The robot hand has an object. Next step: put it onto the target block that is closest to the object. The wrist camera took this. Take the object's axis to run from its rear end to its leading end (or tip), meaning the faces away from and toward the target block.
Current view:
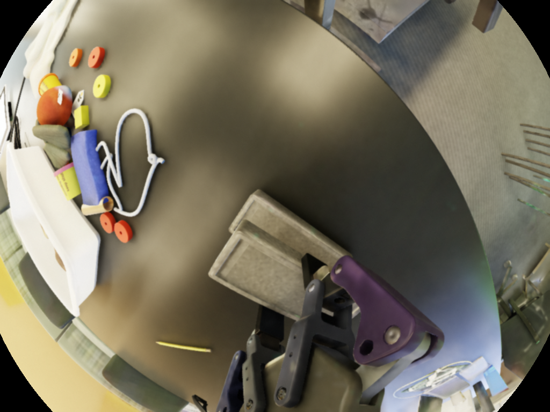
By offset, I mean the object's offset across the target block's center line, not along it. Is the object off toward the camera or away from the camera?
away from the camera

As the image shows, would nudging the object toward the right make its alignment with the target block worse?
Yes

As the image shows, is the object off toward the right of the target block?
Yes

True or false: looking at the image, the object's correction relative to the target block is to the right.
False

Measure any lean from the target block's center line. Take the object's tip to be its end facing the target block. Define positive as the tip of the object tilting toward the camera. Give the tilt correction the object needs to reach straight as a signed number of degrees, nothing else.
2

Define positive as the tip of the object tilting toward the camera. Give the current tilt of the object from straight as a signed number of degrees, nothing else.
-2

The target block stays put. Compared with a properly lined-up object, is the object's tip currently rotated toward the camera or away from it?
The tip is rotated 2° away from the camera.

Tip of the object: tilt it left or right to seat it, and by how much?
Right by 7°
